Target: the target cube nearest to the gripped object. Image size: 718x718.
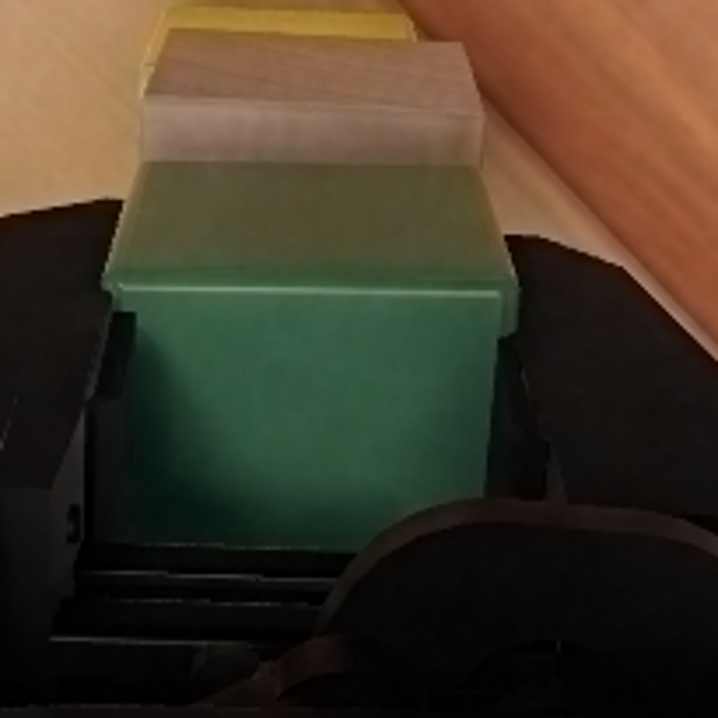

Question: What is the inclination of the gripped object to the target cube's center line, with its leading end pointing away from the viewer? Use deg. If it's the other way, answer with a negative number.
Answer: -0.5
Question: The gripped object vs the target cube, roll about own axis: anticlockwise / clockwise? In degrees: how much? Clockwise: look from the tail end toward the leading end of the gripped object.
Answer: 1.9° anticlockwise
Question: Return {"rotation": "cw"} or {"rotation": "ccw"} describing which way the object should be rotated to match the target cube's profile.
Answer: {"rotation": "cw"}
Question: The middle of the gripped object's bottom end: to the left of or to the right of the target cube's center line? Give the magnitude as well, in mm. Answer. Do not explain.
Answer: 0 mm
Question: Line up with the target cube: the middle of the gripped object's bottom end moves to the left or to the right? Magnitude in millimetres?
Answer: 0 mm
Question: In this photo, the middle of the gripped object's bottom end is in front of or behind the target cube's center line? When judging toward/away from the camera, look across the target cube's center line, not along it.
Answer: behind
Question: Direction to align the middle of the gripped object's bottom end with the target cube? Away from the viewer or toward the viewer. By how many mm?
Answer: 2 mm toward
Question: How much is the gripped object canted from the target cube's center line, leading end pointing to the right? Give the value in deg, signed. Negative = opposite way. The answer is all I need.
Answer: -0.6
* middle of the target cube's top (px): [306, 264]
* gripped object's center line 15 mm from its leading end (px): [307, 395]
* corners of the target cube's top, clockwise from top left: [139, 94], [488, 113], [463, 424], [130, 409]
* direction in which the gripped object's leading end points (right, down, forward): [-0.05, -0.30, 0.95]
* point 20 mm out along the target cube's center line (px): [303, 348]
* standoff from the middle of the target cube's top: 8 mm
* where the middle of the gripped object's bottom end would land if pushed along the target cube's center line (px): [308, 291]
